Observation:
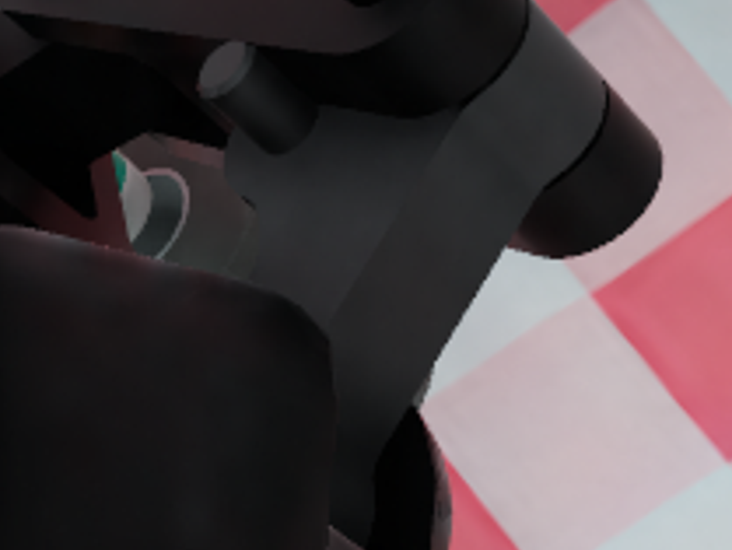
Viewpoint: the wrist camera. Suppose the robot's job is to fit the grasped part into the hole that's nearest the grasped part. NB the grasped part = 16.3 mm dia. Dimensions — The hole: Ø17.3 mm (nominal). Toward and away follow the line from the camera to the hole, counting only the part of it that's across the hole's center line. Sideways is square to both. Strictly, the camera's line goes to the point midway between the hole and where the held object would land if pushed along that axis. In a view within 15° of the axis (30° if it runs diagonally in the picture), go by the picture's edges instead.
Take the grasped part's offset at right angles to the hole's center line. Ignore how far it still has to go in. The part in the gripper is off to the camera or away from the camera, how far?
Away from the camera, 2 mm.

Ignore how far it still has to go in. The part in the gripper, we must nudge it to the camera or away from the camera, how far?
To the camera, 2 mm.

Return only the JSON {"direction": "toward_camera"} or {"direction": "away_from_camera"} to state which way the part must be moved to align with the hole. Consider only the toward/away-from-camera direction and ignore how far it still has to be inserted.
{"direction": "toward_camera"}

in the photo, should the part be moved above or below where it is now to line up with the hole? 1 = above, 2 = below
1

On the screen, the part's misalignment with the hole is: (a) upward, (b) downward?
(b) downward

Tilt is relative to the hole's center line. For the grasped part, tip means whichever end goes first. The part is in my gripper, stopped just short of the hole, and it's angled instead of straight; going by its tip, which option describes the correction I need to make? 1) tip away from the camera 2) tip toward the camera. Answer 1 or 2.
1

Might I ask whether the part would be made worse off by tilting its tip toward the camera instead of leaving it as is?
Yes

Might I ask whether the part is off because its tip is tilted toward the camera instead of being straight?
Yes
